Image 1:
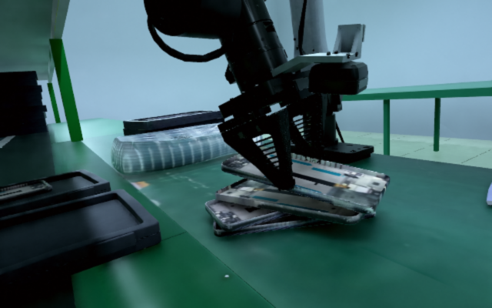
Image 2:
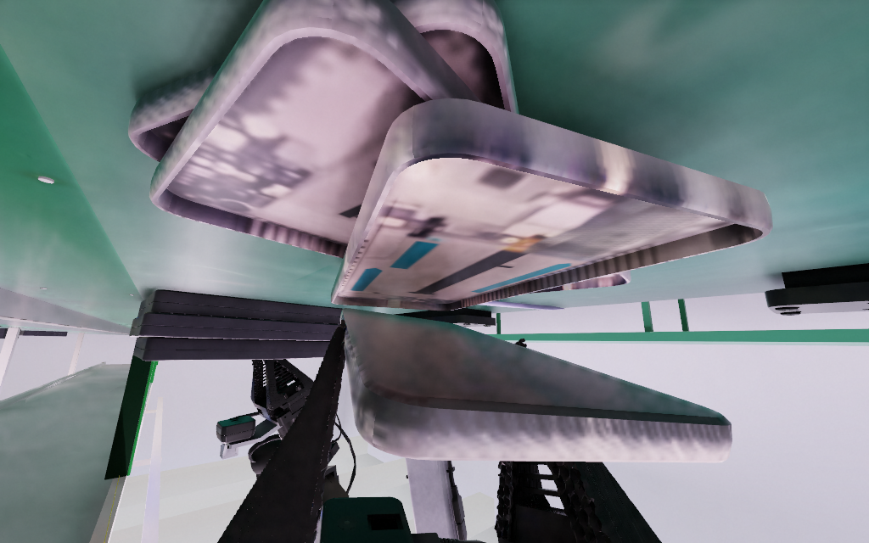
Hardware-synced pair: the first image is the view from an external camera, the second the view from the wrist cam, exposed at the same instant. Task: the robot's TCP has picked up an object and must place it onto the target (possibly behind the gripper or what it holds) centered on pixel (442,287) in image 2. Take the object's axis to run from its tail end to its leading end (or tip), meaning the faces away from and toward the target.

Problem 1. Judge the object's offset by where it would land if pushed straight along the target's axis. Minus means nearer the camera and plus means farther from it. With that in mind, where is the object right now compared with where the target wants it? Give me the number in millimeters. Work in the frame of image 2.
+12.3 mm

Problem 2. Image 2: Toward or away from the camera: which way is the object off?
Away from the camera

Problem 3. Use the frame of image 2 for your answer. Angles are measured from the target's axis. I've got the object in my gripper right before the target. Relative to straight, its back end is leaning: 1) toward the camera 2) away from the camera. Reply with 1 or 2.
2

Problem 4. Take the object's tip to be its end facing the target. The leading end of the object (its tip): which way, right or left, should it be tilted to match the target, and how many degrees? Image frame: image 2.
Left, 8°

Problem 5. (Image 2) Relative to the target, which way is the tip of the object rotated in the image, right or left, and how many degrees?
Right, 8 degrees
